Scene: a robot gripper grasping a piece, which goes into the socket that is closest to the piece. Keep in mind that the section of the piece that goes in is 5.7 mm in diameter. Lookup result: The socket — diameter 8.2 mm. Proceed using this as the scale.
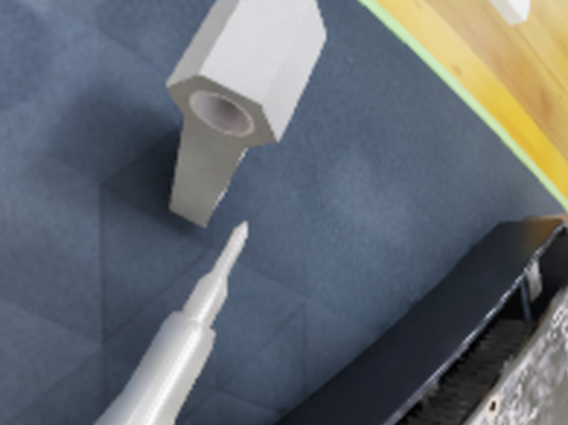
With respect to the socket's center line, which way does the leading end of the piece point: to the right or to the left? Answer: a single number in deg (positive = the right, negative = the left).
1

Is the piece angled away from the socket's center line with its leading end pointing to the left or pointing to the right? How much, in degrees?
1 degree right

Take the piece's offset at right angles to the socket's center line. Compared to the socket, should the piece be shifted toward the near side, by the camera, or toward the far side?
Toward the near side, 6.3 mm.

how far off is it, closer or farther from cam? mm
farther, 6.3 mm
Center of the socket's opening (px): (221, 114)
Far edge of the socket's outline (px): (216, 127)
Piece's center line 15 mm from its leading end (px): (194, 321)
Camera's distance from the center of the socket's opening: 7.8 cm
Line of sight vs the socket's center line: 63 degrees
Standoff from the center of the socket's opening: 0.0094 m
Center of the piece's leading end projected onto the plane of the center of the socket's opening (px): (274, 163)
